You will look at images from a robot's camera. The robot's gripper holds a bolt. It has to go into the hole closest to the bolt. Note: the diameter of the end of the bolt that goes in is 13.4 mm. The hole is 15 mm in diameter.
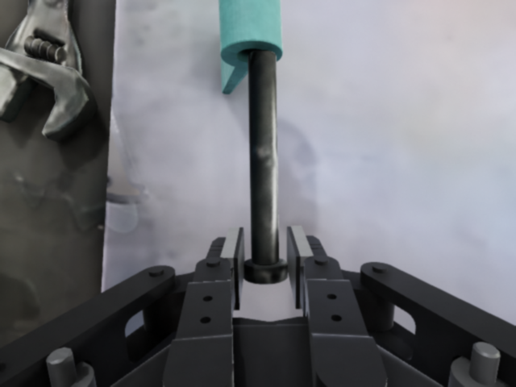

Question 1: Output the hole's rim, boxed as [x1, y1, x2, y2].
[236, 48, 267, 62]
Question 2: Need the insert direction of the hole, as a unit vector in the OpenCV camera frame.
[-0.04, -1.00, 0.03]
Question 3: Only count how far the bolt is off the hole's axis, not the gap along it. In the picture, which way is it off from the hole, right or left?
right
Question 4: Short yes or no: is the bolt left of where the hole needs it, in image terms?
No
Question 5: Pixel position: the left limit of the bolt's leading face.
[247, 55]
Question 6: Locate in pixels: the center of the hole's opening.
[251, 55]
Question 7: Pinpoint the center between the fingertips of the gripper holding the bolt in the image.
[265, 251]
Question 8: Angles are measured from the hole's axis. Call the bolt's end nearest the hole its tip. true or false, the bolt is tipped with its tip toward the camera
true
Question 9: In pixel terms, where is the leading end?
[261, 55]
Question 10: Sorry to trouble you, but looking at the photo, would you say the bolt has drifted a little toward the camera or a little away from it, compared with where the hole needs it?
toward
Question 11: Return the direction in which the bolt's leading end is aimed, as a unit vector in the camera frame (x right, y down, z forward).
[-0.02, -1.00, -0.05]
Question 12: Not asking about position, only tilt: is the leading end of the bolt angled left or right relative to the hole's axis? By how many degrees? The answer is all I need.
right, 1 deg
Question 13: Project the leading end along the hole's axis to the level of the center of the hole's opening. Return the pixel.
[261, 51]
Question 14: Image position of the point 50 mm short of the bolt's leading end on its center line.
[263, 162]
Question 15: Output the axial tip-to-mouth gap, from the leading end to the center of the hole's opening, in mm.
1.6 mm
